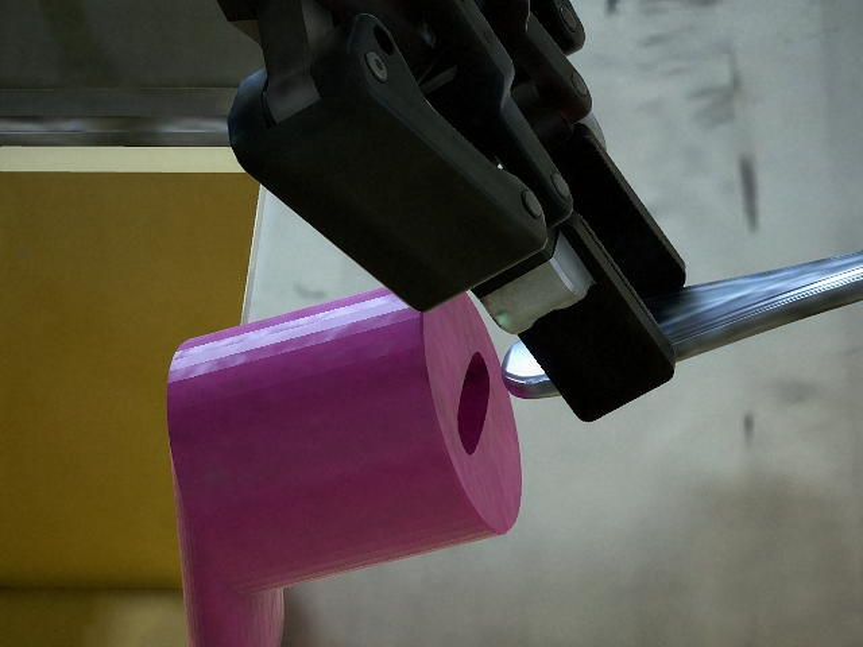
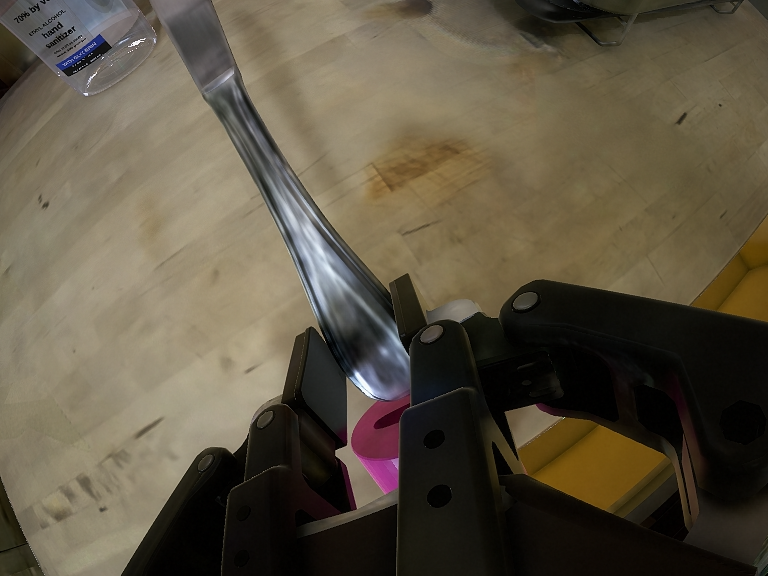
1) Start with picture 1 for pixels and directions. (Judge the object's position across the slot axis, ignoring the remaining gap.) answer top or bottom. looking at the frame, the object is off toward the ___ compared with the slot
top

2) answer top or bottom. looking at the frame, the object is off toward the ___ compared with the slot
top

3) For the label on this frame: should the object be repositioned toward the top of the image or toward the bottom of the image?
Bottom

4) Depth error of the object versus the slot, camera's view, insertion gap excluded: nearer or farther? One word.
nearer

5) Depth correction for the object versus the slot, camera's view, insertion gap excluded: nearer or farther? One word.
farther
